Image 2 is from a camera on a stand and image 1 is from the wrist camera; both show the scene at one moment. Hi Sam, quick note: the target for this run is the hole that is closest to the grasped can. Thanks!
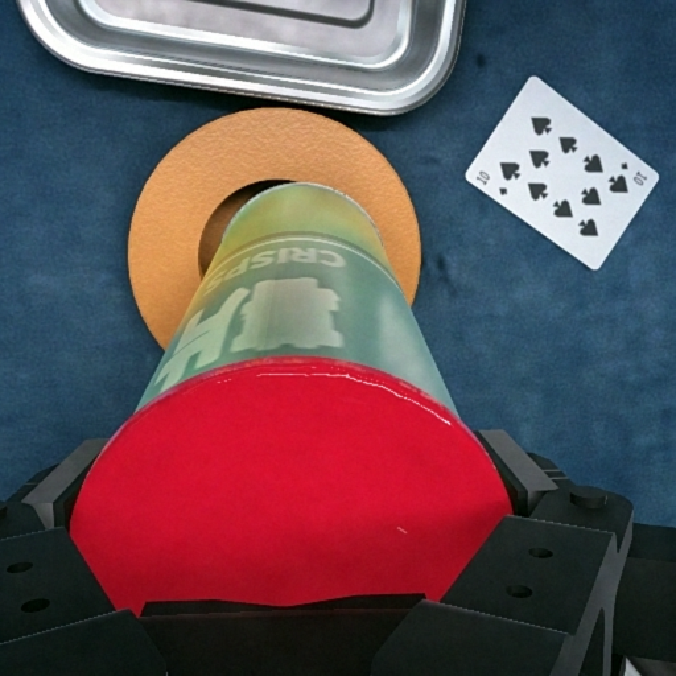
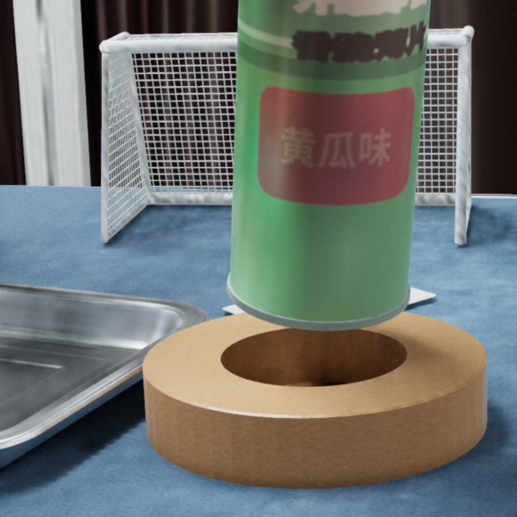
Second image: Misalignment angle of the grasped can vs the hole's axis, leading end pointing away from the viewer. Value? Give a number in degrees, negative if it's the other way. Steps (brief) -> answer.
Leading end at (318, 291)
50 mm back along its center line: (325, 166)
If it were straight, that would be at (314, 160)
The difference has a component of 3.9 px toward the viewer
At about 0.57 px/mm, that's 3.9 / 0.57 = 6.8 mm
Its tail end leans asin(6.8 / 50) = 8° that way, so its leading end points away from the viewer
Final answer: +8
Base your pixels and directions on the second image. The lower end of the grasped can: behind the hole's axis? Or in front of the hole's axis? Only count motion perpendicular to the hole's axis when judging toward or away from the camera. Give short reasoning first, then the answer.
Leading end at (318, 291), hole at (313, 354)
Gap along the axis ≈ 22.6 mm
Pushed straight in, it lands at (320, 348)
Its miss has a component of 6.4 px away from the viewer
Scale that way ≈ 0.85 px/mm
Offset = 6.4 / 0.85 = 7.5 mm
Final answer: behind
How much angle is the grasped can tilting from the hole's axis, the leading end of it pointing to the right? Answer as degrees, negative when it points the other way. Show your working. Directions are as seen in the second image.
Leading end at (318, 291)
50 mm back along its center line: (325, 166)
If it were straight, that would be at (314, 160)
The difference has a component of 10.7 px to the right
At about 2.74 px/mm, that's 10.7 / 2.74 = 3.9 mm
Its tail end leans asin(3.9 / 50) = 4° that way, so its leading end points to the left
Final answer: -4
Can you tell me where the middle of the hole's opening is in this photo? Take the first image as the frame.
(278, 260)
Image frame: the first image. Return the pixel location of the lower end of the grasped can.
(302, 266)
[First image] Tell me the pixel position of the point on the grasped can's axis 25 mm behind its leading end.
(301, 282)
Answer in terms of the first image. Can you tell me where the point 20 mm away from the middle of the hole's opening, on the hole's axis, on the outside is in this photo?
(282, 266)
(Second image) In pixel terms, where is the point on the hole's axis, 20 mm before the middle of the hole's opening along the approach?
(312, 303)
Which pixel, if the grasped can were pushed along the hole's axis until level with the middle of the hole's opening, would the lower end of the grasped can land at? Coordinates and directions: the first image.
(296, 260)
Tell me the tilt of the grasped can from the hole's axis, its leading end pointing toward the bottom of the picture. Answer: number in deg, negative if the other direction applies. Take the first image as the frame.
-7
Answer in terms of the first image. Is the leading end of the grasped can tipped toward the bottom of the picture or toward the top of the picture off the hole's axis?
up
